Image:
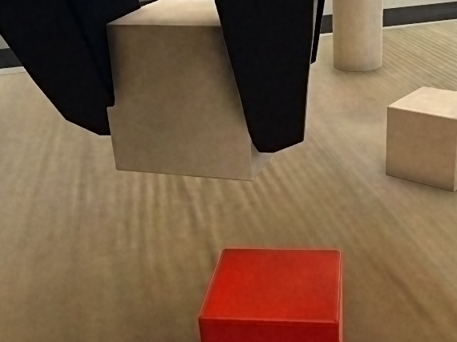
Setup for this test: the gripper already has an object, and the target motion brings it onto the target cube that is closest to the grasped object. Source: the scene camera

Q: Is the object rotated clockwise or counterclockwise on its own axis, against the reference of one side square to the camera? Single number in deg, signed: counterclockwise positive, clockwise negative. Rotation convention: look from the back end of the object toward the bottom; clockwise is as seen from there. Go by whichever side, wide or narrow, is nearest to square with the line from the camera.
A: -23
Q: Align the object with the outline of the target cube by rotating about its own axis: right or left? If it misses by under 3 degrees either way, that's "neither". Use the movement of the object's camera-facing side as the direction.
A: Right
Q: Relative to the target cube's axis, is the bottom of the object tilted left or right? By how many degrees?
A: Left, 1 degree
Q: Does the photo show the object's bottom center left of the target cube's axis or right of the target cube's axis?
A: Left
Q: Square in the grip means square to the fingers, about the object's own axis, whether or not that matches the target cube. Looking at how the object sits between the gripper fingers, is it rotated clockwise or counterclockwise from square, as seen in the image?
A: Clockwise
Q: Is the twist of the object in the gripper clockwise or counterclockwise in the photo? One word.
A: clockwise
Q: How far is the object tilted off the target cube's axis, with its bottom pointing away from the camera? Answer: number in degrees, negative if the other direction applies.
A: -1
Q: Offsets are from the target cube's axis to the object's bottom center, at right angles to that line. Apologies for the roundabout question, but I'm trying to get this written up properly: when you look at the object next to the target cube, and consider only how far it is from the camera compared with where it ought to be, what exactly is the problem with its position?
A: It's too far from the camera
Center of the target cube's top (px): (274, 280)
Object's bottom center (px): (209, 149)
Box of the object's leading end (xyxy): [115, 123, 293, 182]
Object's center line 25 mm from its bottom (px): (198, 28)
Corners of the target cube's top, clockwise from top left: (221, 246), (342, 248), (339, 323), (195, 318)
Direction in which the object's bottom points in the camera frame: [0.05, 0.91, 0.41]
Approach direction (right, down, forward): [0.06, 0.90, 0.43]
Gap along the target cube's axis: 30.0 mm
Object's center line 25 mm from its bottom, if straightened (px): (197, 29)
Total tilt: 1 degree
